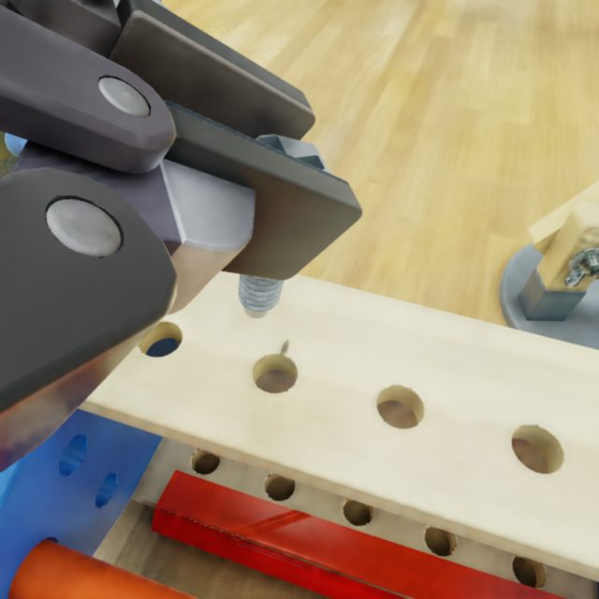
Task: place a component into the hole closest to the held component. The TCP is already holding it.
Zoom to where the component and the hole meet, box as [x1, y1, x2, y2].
[160, 240, 360, 440]
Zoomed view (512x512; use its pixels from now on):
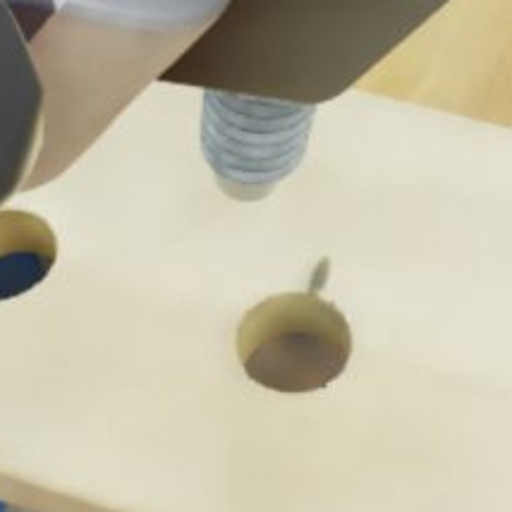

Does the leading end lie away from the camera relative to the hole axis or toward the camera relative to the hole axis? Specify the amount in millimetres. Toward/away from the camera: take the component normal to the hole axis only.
4.0 mm away

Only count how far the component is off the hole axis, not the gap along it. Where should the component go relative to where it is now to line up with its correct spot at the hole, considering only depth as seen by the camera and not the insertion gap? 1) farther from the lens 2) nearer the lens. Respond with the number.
2

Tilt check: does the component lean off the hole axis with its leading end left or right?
left

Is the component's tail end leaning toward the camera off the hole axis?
yes
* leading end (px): [246, 174]
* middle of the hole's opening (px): [294, 340]
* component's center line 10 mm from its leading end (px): [255, 125]
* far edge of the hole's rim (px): [290, 291]
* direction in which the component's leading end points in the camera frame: [-0.17, 0.51, 0.84]

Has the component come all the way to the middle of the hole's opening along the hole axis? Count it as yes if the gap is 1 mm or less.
no
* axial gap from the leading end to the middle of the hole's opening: 28.5 mm
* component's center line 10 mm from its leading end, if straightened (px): [241, 113]
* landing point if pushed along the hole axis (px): [257, 315]
